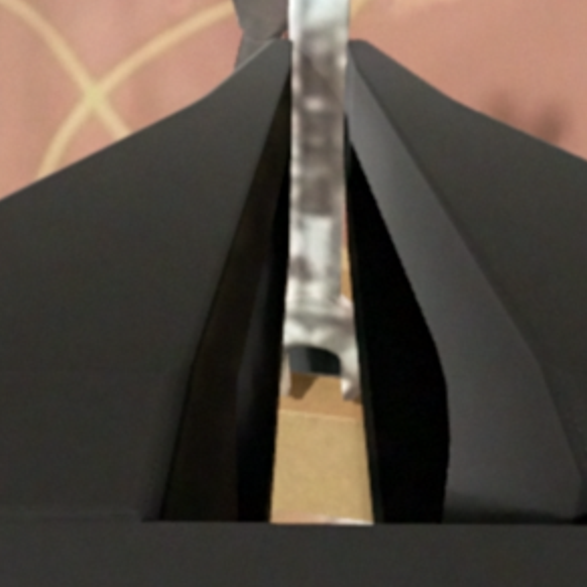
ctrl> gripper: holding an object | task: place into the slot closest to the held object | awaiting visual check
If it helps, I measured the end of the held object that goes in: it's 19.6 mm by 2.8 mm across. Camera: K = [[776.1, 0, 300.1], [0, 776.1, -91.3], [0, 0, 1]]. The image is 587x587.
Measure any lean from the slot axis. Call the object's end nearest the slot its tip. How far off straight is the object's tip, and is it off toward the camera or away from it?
9°, away from the camera
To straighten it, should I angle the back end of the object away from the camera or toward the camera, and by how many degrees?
Away from the camera, 9 degrees
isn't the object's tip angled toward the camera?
no
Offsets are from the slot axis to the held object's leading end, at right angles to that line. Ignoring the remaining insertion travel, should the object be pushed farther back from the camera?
Yes.
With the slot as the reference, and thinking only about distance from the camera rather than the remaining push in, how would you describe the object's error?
Closer to the camera than the target
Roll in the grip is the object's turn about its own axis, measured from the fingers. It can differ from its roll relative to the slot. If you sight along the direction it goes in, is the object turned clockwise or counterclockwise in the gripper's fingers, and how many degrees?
Clockwise, 6 degrees
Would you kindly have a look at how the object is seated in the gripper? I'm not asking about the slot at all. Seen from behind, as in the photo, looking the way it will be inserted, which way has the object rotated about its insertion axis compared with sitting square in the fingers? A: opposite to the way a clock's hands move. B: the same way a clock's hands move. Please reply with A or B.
B
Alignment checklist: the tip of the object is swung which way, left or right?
left
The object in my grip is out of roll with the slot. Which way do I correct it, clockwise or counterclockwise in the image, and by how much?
Clockwise, by 7°.
